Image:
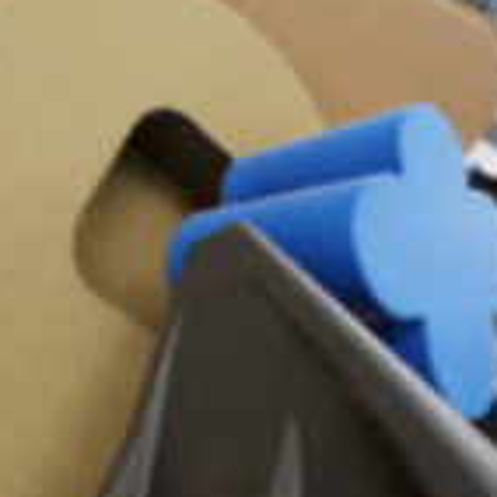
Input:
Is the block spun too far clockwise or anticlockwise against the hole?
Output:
clockwise
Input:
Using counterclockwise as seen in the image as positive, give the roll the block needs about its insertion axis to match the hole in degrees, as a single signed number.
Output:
15
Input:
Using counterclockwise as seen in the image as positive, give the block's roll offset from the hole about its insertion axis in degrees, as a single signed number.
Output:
-15
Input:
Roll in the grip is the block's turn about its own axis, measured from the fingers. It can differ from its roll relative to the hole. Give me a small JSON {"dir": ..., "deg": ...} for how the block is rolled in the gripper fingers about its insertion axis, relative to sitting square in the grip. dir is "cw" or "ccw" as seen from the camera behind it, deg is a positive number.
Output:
{"dir": "cw", "deg": 24}
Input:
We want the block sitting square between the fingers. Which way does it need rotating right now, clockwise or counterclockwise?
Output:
It needs rotating counterclockwise, by 24°.
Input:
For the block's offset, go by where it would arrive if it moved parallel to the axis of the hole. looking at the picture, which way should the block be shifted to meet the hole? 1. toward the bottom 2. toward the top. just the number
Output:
2
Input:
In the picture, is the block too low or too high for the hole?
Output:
It's too low in the picture.
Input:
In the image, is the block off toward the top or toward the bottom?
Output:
Bottom
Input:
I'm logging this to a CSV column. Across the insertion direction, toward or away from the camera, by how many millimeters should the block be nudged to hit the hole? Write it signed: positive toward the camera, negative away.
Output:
13
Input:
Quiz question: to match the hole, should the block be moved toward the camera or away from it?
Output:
Toward it
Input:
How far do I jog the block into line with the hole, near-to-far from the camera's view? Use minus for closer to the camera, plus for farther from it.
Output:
-13 mm
